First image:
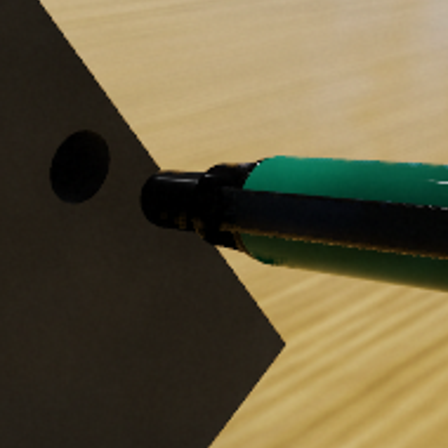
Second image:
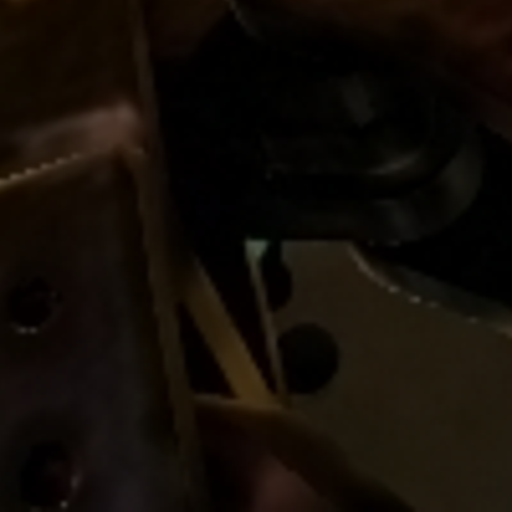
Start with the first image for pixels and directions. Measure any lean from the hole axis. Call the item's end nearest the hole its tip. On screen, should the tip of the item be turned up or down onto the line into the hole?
up
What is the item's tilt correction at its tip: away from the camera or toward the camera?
The tip needs 5.1° toward the camera.
